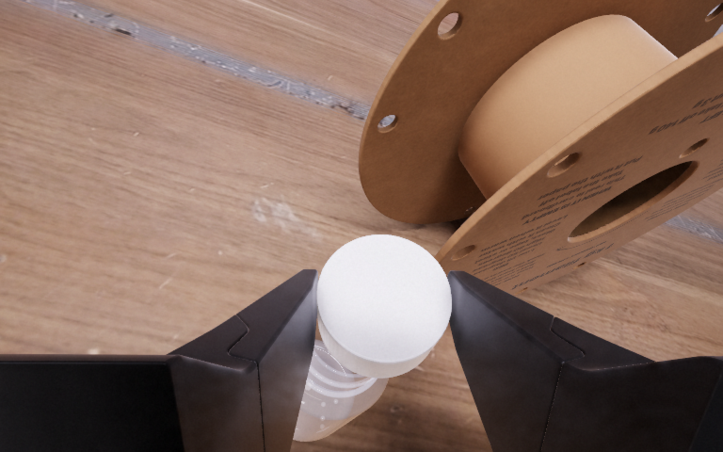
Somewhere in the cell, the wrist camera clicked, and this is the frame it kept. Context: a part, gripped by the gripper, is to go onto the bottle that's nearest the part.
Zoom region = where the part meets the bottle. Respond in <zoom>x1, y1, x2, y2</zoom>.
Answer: <zoom>260, 242, 470, 452</zoom>
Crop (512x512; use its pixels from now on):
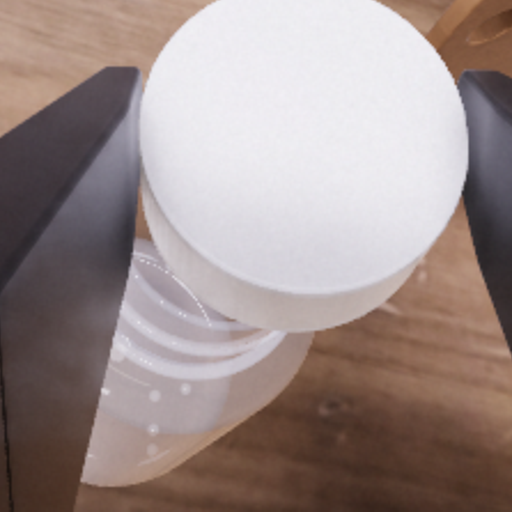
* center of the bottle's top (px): [226, 207]
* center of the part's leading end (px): [289, 177]
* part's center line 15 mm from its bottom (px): [302, 132]
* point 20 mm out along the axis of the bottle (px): [275, 142]
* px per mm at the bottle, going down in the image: 7.4
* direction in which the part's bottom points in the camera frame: [-0.06, 0.52, 0.85]
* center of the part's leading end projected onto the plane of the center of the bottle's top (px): [268, 203]
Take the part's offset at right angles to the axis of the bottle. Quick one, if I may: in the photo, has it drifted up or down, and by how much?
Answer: Up, 1.3 mm
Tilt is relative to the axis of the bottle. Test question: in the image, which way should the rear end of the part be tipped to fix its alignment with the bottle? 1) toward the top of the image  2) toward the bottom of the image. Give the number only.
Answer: 1
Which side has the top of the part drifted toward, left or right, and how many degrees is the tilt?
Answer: Left, 14°
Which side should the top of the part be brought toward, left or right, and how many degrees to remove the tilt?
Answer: Right, 14°
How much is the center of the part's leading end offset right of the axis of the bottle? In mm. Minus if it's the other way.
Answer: 5.7
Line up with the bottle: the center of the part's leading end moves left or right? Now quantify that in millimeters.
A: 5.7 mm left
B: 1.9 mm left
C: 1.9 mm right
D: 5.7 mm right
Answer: A
